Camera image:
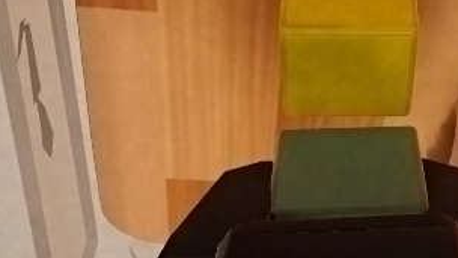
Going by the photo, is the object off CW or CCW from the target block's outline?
It's off 2° CCW.
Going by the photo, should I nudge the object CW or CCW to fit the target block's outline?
Nudge it 2° CW.
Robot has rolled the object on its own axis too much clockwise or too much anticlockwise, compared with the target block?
anticlockwise
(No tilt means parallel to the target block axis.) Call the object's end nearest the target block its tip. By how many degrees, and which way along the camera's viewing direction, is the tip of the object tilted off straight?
20° away from the camera
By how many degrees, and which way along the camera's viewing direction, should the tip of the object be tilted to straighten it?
20° toward the camera
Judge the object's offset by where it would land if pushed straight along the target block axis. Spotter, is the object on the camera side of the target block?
No
